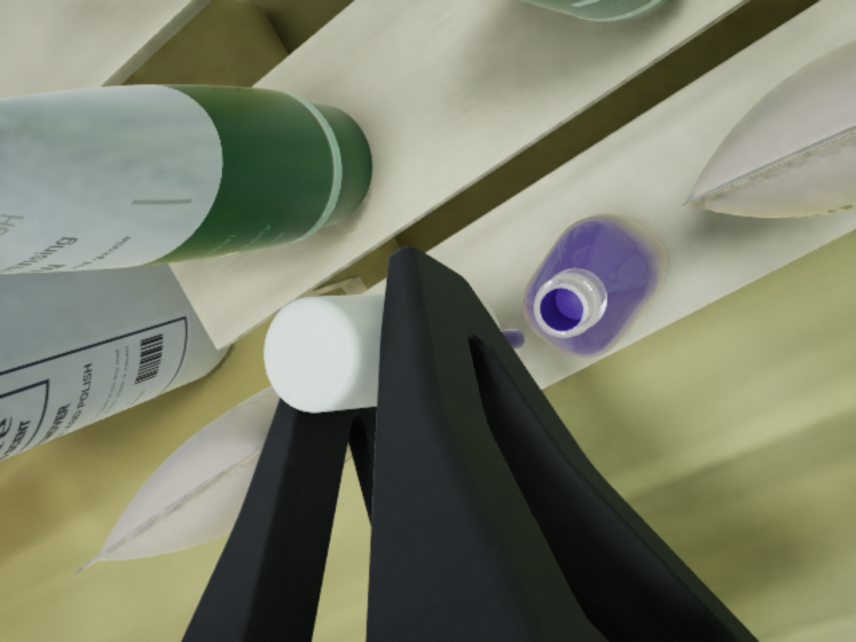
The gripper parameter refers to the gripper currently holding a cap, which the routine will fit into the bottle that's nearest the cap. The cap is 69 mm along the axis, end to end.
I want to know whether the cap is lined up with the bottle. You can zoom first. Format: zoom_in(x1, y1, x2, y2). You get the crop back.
zoom_in(480, 230, 620, 370)
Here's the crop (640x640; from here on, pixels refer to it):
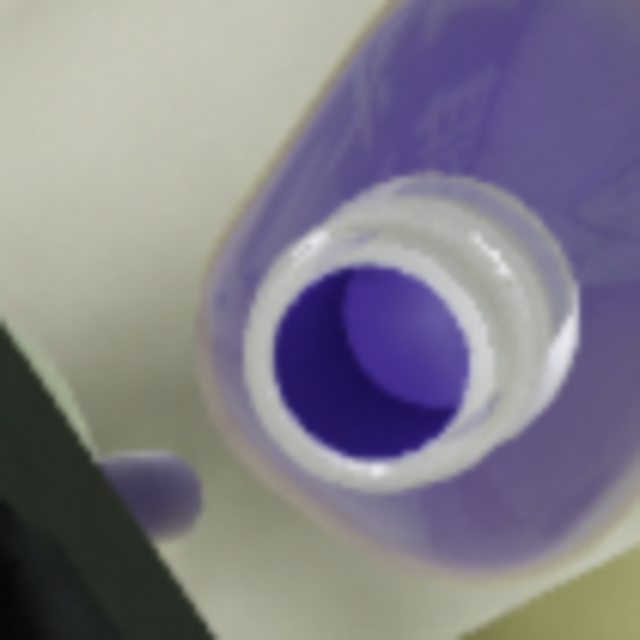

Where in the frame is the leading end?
(171, 497)

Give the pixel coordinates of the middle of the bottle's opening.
(369, 363)

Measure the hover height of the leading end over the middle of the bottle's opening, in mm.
17.6

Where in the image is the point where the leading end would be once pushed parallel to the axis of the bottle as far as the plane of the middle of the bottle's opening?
(285, 414)

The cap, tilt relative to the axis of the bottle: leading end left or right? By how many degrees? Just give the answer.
5° right

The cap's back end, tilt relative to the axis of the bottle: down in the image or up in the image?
Up

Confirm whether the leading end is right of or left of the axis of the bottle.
Left

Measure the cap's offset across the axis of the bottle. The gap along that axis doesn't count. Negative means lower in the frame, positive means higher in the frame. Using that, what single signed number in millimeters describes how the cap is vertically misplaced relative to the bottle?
-2.7 mm

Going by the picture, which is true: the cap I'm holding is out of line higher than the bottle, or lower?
lower
